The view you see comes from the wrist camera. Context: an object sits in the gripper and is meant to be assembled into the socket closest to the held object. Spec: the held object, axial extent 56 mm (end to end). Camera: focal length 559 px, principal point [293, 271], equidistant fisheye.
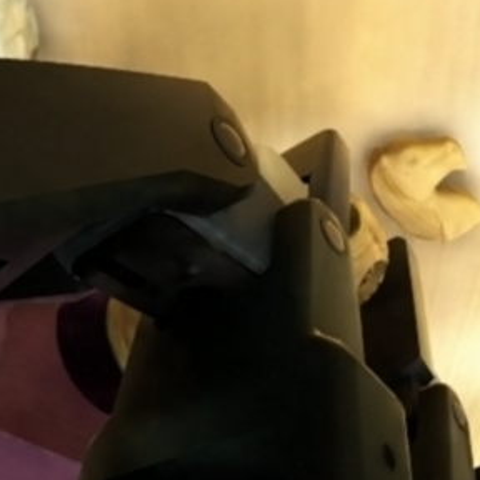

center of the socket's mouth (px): [120, 349]
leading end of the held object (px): [153, 347]
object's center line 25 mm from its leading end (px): [241, 297]
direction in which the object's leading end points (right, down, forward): [-0.83, 0.47, 0.31]
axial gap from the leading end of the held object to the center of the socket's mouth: 4 mm
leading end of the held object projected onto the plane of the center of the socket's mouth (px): [141, 354]
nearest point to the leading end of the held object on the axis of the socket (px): [131, 342]
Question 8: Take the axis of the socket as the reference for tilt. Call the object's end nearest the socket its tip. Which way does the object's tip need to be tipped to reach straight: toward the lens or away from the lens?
Away from the lens, by 4.3°.
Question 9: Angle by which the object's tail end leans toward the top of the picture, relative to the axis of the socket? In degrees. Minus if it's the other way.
0.2
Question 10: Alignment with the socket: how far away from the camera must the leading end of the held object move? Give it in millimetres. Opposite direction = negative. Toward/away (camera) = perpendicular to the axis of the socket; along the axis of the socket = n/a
-6
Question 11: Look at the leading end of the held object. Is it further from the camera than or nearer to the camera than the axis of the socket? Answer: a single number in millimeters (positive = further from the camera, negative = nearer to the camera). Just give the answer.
6
